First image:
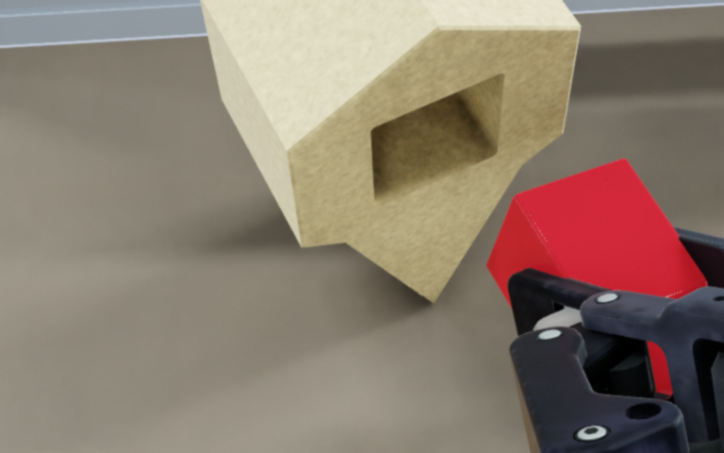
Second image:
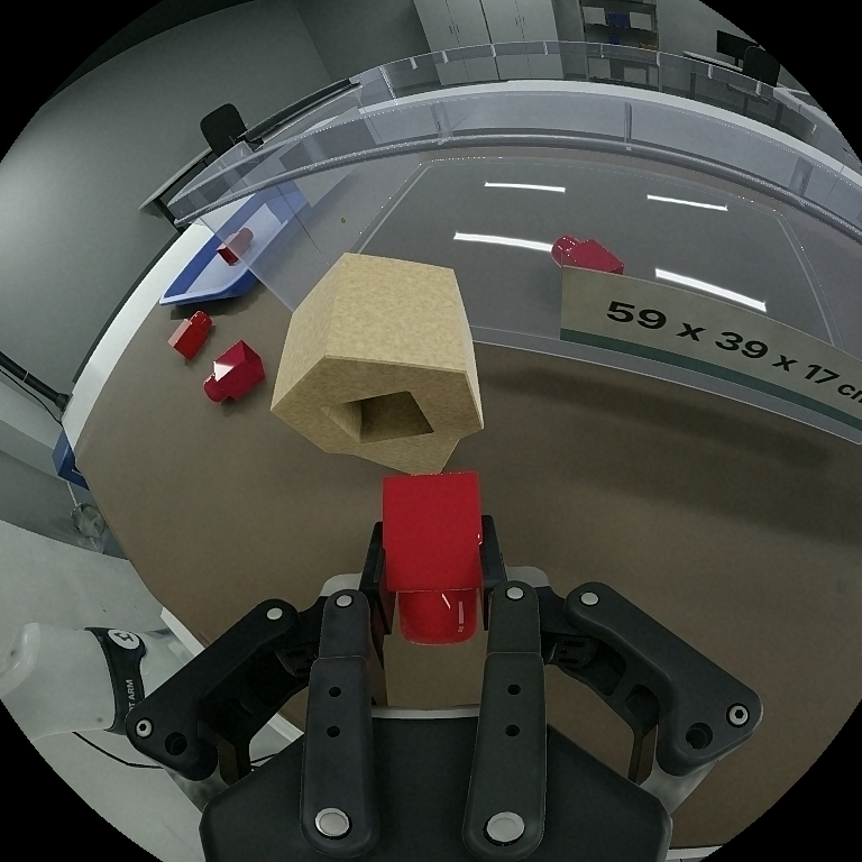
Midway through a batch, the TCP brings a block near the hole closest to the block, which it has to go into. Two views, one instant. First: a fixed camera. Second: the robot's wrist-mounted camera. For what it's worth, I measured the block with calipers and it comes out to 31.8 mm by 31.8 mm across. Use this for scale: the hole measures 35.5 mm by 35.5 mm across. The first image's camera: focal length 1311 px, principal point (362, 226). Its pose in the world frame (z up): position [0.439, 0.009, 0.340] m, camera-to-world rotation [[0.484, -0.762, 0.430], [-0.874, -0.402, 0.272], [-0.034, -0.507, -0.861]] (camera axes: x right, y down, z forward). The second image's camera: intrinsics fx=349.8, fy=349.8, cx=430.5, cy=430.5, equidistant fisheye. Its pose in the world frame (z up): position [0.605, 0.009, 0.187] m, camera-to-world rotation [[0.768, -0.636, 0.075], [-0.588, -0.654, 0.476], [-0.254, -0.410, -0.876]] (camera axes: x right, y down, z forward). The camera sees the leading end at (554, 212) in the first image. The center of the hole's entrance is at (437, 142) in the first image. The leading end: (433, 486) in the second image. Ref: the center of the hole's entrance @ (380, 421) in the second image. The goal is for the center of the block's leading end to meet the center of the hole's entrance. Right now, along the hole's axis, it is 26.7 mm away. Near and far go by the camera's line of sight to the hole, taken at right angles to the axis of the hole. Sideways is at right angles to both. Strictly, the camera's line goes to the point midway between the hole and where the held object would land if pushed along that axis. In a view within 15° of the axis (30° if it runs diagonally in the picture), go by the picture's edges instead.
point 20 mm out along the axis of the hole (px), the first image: (476, 204)
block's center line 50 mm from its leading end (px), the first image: (663, 384)
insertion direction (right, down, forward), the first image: [-0.44, -0.77, 0.47]
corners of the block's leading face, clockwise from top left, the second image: (382, 476), (477, 470), (474, 494), (398, 498)
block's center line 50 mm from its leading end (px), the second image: (438, 622)
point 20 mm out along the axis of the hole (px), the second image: (379, 468)
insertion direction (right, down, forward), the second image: [-0.04, -0.90, 0.43]
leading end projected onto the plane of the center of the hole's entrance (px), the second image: (430, 422)
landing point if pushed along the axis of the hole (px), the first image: (500, 132)
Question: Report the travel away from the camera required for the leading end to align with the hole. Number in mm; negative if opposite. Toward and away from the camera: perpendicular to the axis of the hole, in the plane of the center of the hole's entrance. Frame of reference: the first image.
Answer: -13.6
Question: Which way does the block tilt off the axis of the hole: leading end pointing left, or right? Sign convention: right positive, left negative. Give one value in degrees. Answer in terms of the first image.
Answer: 1
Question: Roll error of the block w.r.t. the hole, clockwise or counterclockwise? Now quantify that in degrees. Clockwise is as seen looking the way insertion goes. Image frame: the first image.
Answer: clockwise, 10°
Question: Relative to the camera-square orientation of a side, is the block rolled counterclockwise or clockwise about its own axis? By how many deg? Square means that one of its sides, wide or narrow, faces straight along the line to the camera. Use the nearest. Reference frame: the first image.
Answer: clockwise, 31°
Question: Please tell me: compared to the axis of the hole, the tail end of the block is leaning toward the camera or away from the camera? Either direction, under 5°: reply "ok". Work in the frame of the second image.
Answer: ok
